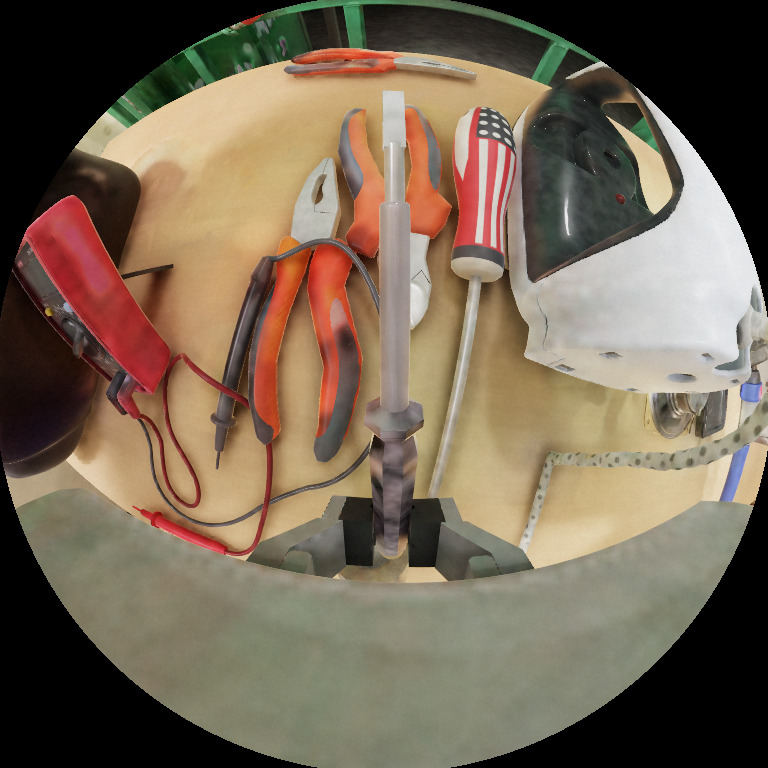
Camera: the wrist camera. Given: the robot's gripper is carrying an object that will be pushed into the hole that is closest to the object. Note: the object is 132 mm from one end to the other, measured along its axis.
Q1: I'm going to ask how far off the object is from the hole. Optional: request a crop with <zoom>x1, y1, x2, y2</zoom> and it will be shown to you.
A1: <zoom>310, 470, 470, 630</zoom>
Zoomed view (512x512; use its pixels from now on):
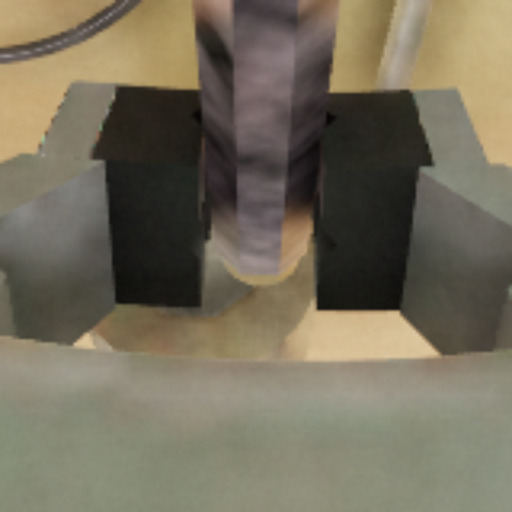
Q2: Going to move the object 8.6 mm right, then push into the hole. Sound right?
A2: Not yet. That move goes the wrong way. Tilt the object's rear end 4 degrees away from the camera, pivoting on its leading end. Move the object 8.6 mm left. Then slide it straight in.
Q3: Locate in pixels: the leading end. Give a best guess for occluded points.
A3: [260, 253]
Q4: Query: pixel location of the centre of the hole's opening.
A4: [194, 262]
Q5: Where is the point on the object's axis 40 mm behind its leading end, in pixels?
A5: [265, 92]
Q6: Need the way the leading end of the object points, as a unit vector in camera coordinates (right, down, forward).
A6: [0.01, 0.84, 0.54]
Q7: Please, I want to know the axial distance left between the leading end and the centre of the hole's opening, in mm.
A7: 4.6 mm
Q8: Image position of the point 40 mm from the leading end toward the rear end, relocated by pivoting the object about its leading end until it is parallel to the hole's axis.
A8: [263, 67]
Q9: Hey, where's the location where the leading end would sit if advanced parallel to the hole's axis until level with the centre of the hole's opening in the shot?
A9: [260, 267]
